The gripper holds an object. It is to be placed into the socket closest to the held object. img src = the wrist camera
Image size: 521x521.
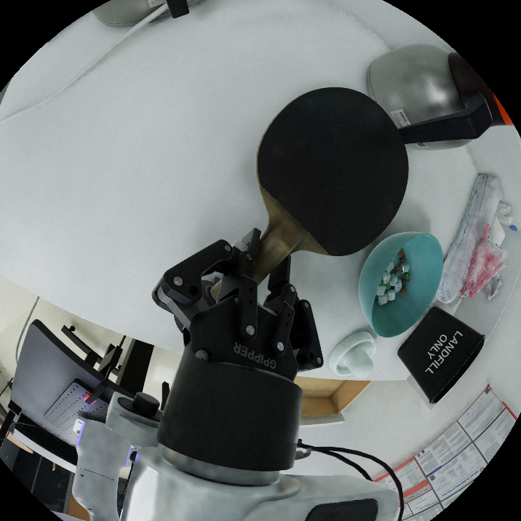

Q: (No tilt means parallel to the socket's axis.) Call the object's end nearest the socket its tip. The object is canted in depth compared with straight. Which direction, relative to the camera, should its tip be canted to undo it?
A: Toward the camera
